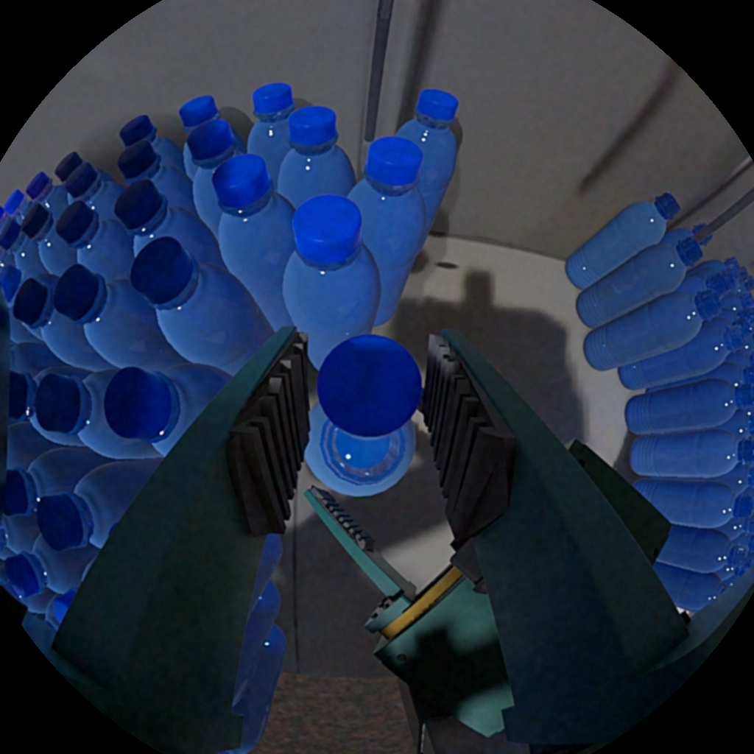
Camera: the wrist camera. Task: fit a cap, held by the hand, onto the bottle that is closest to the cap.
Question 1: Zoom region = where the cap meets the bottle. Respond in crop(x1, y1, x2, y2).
crop(250, 280, 510, 540)
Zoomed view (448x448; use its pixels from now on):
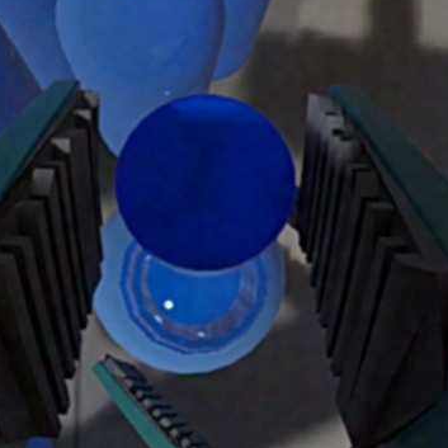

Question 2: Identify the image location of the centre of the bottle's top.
(200, 281)

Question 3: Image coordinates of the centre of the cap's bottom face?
(205, 194)

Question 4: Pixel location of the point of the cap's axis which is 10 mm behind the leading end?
(205, 182)

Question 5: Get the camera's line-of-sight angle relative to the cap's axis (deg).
11°

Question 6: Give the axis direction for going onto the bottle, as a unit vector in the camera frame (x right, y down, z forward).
[-0.10, 0.19, 0.98]

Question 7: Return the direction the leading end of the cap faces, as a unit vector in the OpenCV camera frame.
[-0.03, 0.23, 0.97]

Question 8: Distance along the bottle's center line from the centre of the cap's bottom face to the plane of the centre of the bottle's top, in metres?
Can't tell exactly from nearly end-on: roughly 0.0000 to 0.0080 m. A look from the side would help.

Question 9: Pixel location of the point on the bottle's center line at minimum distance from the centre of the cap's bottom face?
(200, 282)

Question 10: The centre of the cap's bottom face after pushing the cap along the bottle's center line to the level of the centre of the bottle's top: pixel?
(204, 195)

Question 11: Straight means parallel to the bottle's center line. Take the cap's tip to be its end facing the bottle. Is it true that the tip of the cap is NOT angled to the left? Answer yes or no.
yes

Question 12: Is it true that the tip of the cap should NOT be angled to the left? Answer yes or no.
no

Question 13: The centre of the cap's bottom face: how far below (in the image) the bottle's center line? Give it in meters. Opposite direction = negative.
-0.0155

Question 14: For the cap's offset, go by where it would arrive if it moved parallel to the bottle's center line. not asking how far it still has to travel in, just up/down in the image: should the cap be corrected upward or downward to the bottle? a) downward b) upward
a

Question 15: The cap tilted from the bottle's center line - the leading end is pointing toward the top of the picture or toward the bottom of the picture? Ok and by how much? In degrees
Down, 3°

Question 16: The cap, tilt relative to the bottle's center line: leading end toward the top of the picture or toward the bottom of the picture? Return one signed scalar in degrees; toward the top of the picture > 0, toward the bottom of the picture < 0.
-3

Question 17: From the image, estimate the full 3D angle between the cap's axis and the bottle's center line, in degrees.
5°
